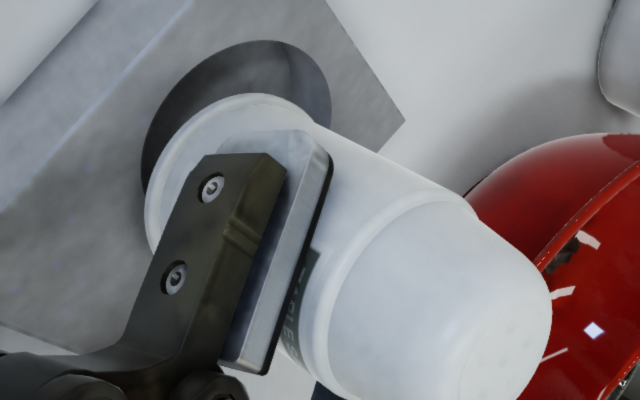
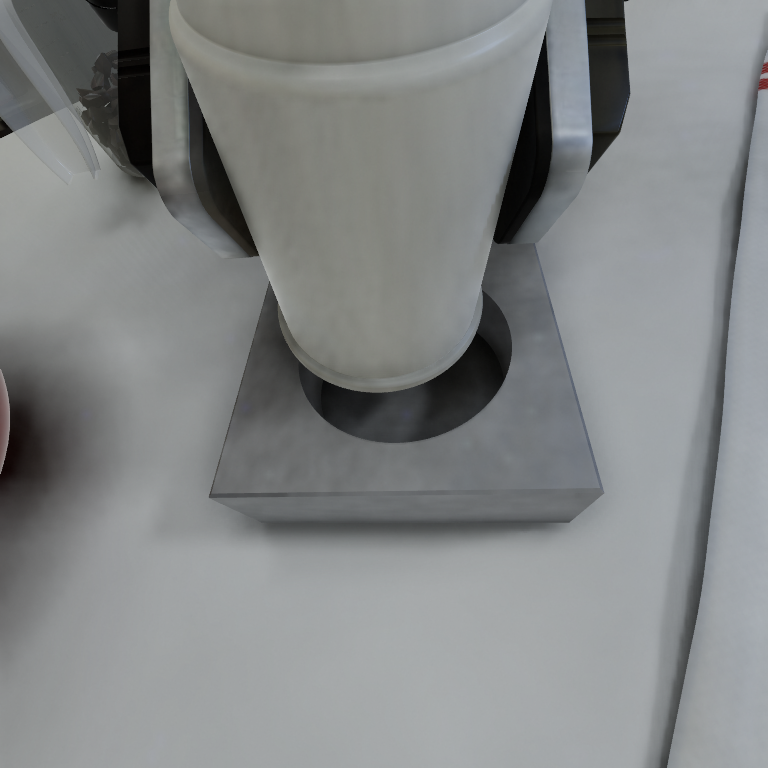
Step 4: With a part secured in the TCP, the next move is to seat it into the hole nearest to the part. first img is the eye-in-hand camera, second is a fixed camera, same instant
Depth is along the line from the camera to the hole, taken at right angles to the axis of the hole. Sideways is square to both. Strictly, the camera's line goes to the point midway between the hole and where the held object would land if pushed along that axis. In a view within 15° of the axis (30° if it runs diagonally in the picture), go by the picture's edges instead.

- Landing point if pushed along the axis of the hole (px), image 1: [228, 183]
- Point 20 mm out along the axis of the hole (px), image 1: [296, 191]
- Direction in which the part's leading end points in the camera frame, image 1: [-0.61, -0.34, 0.71]
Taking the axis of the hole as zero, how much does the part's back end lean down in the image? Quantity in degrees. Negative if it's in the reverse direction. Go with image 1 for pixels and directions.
-7
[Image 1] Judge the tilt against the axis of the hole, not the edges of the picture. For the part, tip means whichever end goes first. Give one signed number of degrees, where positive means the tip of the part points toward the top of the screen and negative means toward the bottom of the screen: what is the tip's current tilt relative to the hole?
-7
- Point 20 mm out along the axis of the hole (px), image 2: [385, 275]
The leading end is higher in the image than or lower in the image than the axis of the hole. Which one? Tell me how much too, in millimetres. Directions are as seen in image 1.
Lower, 8.4 mm
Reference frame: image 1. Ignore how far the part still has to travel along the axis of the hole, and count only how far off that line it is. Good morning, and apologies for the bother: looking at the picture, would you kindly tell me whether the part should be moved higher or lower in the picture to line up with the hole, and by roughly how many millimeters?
Higher, by 8.4 mm
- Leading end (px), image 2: [379, 301]
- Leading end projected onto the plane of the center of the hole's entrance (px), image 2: [383, 317]
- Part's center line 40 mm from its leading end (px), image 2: [361, 111]
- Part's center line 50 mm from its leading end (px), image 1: [400, 296]
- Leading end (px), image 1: [240, 195]
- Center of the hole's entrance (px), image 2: [400, 343]
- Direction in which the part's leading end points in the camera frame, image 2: [0.05, 0.41, 0.91]
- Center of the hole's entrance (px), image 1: [243, 146]
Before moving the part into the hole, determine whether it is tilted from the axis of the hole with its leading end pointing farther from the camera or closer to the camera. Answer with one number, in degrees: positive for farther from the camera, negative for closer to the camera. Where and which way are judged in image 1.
7
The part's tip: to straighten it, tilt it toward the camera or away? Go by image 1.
Toward, by 7°.
